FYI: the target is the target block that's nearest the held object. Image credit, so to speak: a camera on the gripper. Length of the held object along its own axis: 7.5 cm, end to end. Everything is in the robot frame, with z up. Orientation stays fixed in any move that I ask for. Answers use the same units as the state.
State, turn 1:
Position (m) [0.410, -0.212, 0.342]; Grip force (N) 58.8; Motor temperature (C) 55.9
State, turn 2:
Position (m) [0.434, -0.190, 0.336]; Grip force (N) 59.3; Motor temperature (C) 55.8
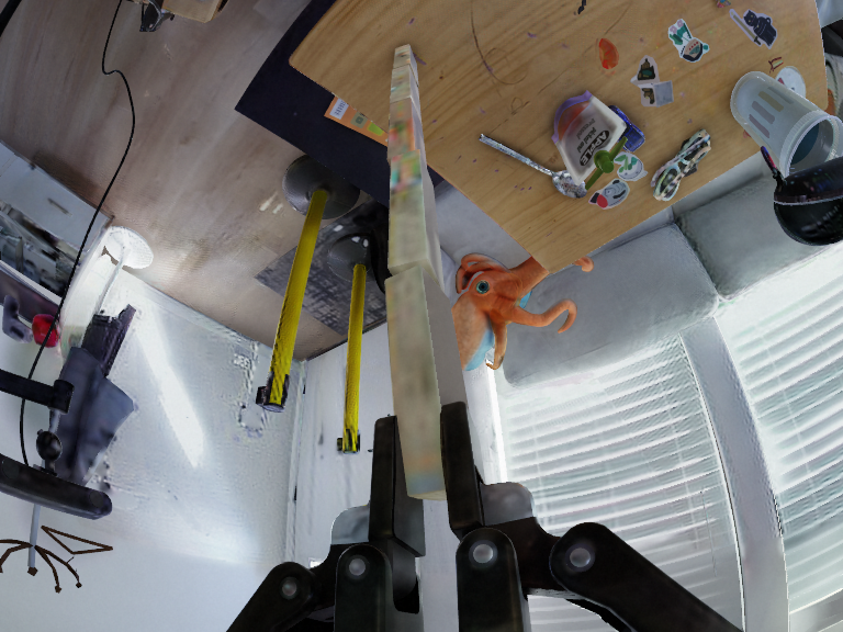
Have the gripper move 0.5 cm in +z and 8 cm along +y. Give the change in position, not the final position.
[0.000, 0.080, 0.005]
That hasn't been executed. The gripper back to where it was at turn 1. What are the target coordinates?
[0.410, -0.212, 0.342]
